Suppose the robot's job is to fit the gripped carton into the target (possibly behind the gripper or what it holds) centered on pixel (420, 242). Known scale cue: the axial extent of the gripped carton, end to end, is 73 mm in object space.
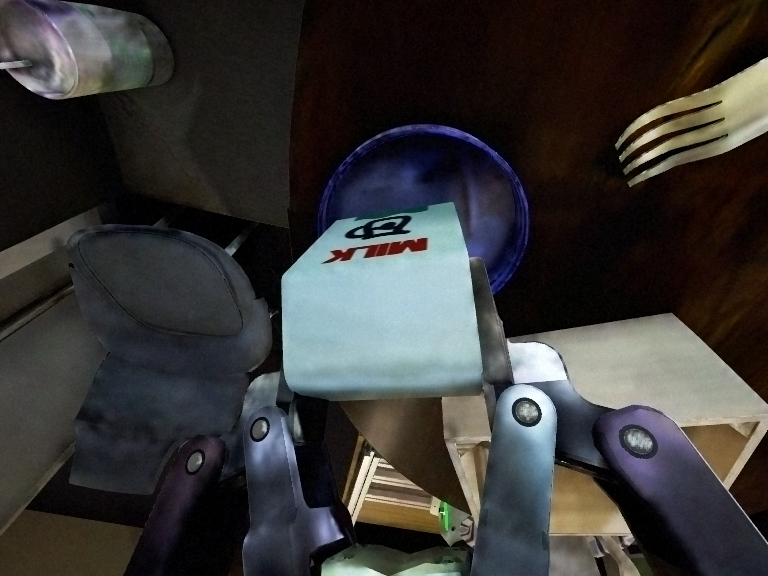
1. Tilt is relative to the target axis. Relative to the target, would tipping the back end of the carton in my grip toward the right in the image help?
Yes
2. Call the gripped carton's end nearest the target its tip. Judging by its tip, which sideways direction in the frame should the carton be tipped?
Left
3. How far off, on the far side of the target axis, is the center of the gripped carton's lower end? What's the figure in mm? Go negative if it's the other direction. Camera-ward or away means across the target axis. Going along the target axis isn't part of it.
7.4
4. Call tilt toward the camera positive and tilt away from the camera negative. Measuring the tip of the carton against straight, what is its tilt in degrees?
-7°
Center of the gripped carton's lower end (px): (403, 264)
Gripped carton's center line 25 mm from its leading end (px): (398, 291)
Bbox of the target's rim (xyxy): [320, 133, 524, 317]
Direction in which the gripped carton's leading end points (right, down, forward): [0.12, -0.48, 0.87]
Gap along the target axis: 7.3 mm
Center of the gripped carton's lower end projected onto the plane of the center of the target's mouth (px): (404, 256)
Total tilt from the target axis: 7 deg
